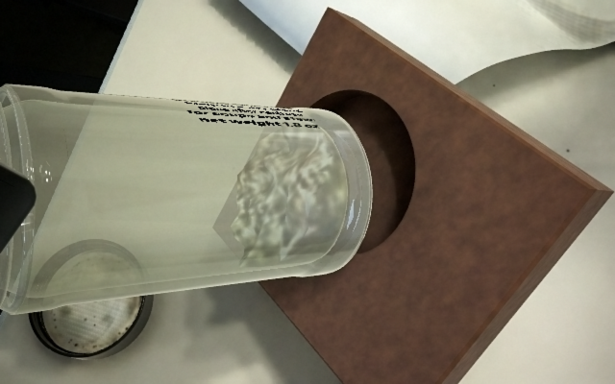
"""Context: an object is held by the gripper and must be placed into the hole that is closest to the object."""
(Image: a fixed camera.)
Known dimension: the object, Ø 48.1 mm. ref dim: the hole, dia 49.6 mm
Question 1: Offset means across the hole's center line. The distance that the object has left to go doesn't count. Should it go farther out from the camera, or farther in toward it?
Farther in toward the camera, 3 mm.
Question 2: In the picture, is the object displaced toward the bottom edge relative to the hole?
Yes
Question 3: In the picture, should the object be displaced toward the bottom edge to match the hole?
No
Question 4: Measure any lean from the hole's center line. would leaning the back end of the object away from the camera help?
no
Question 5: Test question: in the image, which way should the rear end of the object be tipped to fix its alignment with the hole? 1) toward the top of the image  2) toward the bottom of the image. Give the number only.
1
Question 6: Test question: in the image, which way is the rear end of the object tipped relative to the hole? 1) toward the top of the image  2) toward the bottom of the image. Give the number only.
2
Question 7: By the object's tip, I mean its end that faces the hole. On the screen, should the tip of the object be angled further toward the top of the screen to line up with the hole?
No
